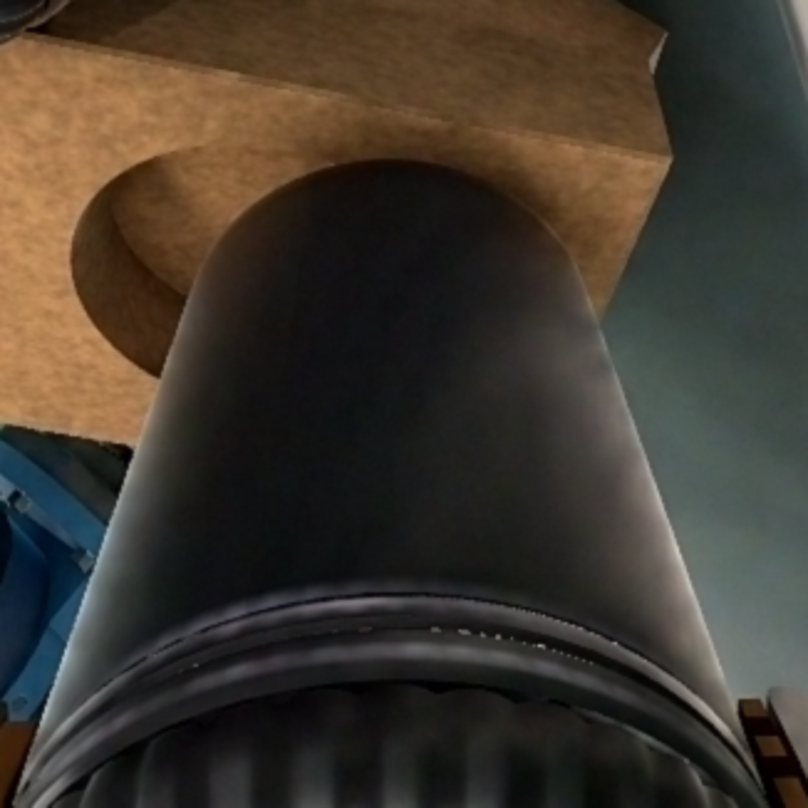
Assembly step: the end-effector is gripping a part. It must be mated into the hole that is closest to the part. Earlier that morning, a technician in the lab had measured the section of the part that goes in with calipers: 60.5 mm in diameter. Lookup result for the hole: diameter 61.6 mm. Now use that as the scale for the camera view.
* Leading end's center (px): [388, 326]
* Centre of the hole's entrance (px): [258, 291]
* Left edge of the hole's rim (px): [70, 260]
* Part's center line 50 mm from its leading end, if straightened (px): [353, 692]
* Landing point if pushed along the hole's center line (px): [393, 282]
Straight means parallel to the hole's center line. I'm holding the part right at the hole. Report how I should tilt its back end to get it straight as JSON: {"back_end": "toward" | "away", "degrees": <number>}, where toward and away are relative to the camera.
{"back_end": "away", "degrees": 14}
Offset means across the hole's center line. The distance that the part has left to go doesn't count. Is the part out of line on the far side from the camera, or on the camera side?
On the camera side, 7.2 mm.
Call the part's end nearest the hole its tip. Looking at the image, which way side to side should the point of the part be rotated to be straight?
Right
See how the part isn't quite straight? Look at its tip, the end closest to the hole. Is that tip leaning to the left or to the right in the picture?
Left
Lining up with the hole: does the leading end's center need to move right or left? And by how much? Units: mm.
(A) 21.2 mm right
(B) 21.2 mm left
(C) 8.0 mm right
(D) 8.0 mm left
B
